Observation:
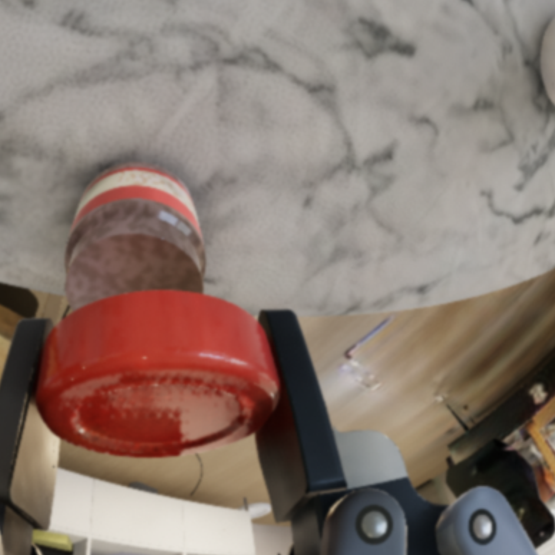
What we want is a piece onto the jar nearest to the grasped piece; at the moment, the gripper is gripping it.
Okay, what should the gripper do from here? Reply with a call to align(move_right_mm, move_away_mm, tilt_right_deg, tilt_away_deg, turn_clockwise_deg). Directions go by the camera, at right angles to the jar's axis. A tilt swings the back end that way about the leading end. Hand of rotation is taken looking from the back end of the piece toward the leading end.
align(-5.4, 12.0, -2, -10, 0)
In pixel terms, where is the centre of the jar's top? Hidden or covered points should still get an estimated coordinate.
[134, 294]
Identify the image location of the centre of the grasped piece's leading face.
[156, 363]
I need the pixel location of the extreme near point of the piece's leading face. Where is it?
[162, 288]
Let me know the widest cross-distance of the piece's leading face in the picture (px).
224 px
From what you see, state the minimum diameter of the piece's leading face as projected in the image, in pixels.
119 px
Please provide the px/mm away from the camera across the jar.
2.7
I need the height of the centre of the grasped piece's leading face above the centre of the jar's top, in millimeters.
36.5 mm
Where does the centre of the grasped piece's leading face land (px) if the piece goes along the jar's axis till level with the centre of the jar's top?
[153, 259]
